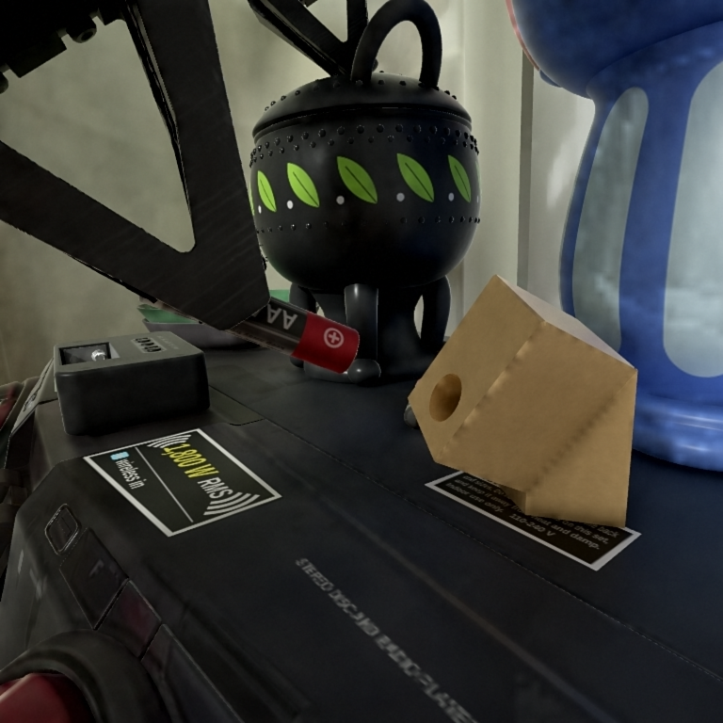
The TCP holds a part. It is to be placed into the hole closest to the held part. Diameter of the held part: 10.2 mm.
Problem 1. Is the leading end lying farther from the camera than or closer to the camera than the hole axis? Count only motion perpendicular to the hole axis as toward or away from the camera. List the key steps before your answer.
Leading end at (353, 354), hole at (444, 397)
Gap along the axis ≈ 28.4 mm
Pushed straight in, it lands at (454, 395)
Its miss has a component of 7.9 px closer to the camera
Scale that way ≈ 2.27 px/mm
Offset = 7.9 / 2.27 = 3.5 mm
=> closer

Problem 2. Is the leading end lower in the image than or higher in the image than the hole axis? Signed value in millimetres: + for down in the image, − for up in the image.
-1.3

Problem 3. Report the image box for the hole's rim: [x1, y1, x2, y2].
[429, 373, 461, 421]

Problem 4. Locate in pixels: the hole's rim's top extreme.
(454, 373)

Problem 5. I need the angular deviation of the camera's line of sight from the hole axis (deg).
57

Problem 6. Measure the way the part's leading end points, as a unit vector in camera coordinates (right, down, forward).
[0.87, 0.33, 0.37]

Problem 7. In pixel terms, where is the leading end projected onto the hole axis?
(346, 357)
